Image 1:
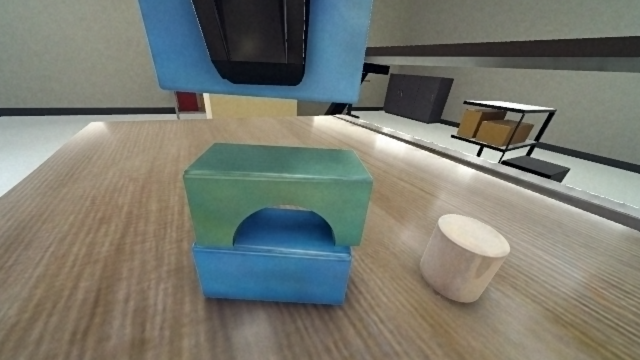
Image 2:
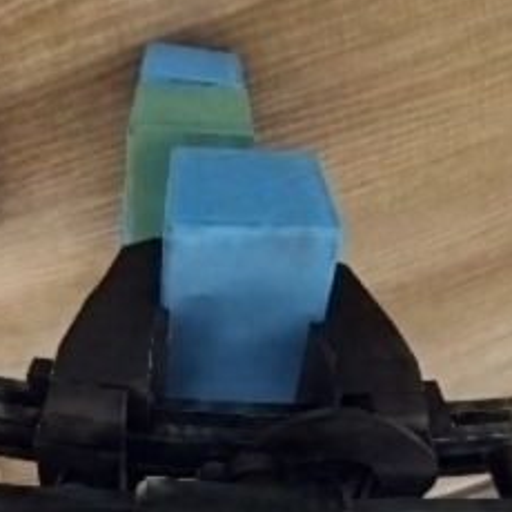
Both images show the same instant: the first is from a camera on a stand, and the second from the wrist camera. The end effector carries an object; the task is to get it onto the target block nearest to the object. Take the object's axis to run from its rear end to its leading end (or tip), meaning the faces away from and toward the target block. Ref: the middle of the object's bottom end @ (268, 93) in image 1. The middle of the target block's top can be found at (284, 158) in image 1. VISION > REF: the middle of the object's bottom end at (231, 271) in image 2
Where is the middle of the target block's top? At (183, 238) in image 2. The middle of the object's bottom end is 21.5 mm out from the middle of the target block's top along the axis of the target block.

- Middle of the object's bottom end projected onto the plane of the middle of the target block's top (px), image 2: (230, 219)
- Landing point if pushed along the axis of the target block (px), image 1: (270, 147)
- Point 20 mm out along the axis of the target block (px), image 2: (179, 287)
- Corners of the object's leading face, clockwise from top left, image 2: (172, 141), (317, 151), (278, 370), (160, 363)
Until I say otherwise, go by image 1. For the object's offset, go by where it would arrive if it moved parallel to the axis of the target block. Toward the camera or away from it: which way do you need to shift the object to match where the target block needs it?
Toward
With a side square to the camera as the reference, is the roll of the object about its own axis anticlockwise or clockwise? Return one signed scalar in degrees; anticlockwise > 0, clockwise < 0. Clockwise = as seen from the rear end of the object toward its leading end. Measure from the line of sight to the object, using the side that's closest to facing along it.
-7
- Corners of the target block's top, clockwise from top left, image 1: (177, 171), (214, 141), (354, 148), (375, 179)
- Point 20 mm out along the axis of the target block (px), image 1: (285, 102)
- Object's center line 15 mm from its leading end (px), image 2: (232, 314)
